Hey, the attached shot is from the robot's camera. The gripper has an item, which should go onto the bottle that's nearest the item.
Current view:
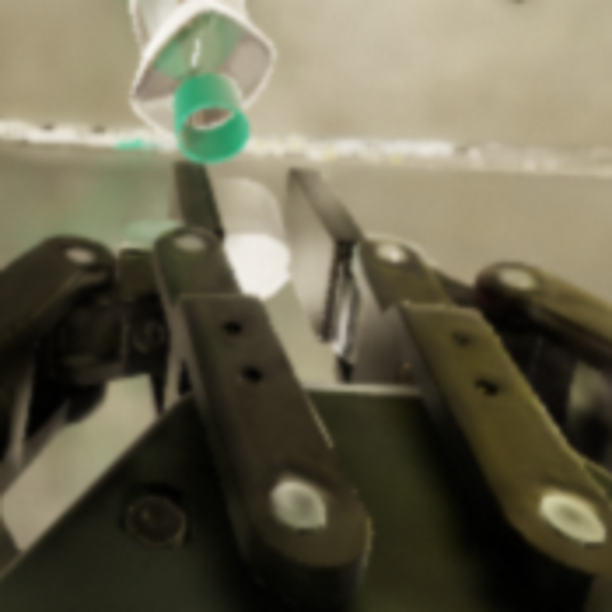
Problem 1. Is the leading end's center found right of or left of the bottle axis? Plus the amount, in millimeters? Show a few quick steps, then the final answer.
Leading end at (229, 215), bottle at (212, 134)
Gap along the axis ≈ 29.5 mm
Pushed straight on, it lands at (215, 142)
Its miss has a component of 1.0 px right
Scale that way ≈ 3.65 px/mm
Offset = 1.0 / 3.65 = 0.3 mm
Answer: Right, 0.3 mm
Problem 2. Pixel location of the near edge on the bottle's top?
(206, 104)
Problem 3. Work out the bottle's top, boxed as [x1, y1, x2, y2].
[175, 103, 248, 162]
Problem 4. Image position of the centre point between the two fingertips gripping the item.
(238, 210)
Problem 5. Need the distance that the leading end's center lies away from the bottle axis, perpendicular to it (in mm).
3.2 mm
